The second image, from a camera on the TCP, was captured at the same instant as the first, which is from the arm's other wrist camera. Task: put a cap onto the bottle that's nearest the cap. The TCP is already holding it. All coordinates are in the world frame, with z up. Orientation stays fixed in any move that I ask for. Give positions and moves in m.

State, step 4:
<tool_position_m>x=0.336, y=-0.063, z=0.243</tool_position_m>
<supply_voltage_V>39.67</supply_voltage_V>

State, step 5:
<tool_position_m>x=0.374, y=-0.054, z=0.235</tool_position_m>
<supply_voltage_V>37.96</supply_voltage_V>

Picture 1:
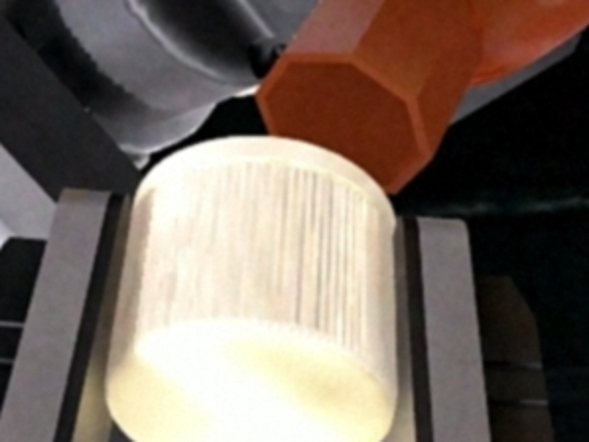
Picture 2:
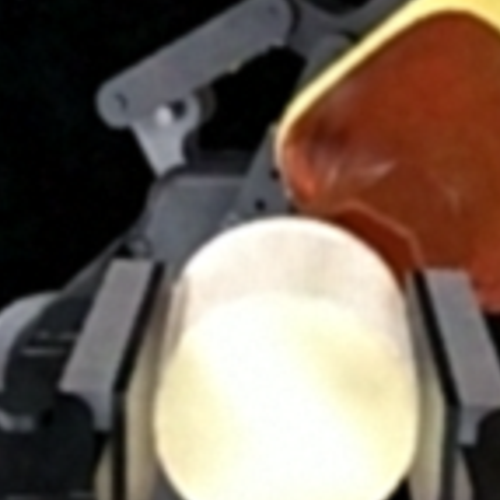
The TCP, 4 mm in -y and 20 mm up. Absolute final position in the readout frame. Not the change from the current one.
x=0.374, y=-0.058, z=0.255
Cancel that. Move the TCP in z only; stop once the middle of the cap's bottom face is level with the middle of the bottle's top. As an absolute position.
x=0.374, y=-0.054, z=0.216
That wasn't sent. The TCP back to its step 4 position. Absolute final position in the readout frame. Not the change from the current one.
x=0.336, y=-0.063, z=0.243
